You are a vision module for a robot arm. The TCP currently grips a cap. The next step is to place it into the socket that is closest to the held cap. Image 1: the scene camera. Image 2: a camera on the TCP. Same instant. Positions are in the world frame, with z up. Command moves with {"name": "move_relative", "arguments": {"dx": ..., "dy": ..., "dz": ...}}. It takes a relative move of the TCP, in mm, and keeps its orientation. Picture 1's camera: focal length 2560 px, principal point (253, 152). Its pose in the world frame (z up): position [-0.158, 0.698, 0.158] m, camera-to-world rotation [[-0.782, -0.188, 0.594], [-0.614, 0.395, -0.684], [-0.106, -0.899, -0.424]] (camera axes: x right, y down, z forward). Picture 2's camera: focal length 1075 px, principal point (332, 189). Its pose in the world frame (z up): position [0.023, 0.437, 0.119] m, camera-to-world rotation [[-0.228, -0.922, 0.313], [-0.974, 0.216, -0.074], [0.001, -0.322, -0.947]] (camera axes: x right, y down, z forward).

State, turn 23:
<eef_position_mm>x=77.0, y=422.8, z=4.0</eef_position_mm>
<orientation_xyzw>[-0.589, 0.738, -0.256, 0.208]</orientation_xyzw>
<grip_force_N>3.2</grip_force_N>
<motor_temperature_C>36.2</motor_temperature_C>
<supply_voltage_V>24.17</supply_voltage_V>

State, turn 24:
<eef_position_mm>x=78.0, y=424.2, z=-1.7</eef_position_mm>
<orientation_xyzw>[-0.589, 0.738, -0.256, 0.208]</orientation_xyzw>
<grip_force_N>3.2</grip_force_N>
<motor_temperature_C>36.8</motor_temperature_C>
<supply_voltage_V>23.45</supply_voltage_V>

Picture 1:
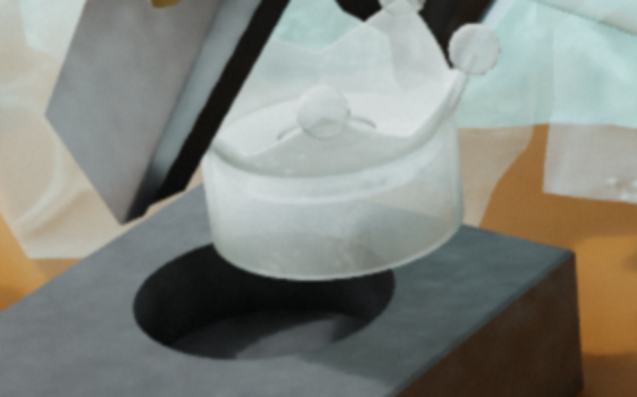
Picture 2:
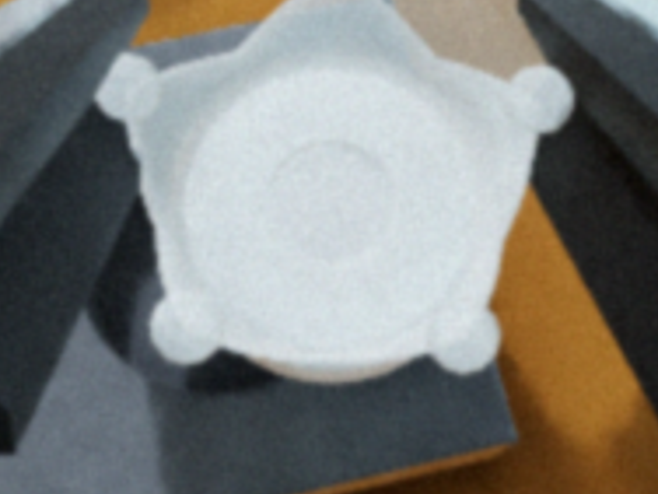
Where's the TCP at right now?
x=78.0, y=424.2, z=-1.7

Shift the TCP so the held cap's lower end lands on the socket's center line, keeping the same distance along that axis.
{"name": "move_relative", "arguments": {"dx": 3.5, "dy": 15.0, "dz": 0.0}}
